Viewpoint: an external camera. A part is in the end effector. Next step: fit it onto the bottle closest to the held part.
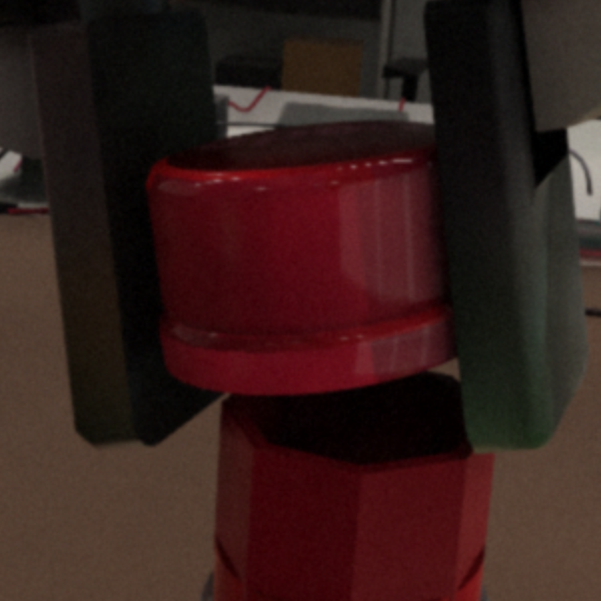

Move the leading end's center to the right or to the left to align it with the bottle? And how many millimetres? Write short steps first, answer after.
Leading end at (331, 334), bottle at (361, 408)
Gap along the axis ≈ 5.3 mm
Pushed straight on, it lands at (327, 390)
Its miss has a component of 35.3 px to the left
Scale that way ≈ 11.29 px/mm
Offset = 35.3 / 11.29 = 3.1 mm
=> 3.1 mm right
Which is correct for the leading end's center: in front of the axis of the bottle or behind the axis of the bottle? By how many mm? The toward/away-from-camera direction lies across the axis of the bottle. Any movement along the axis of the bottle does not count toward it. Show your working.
Leading end at (331, 334), bottle at (361, 408)
Gap along the axis ≈ 5.3 mm
Pushed straight on, it lands at (327, 390)
Its miss has a component of 16.7 px away from the viewer
Scale that way ≈ 4.65 px/mm
Offset = 16.7 / 4.65 = 3.6 mm
=> 3.6 mm behind
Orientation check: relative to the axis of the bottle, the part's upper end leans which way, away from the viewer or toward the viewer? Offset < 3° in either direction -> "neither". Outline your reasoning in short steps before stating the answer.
If it were straight, the part would be seen about 69° from end-on
It's seen about 73° from end-on
Its upper end leans 73 - 69 = 4° away from the viewer, so its leading end points toward the viewer
=> Away
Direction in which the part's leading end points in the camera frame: [0.09, 0.98, 0.17]
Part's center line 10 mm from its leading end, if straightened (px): (339, 226)
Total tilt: 11°
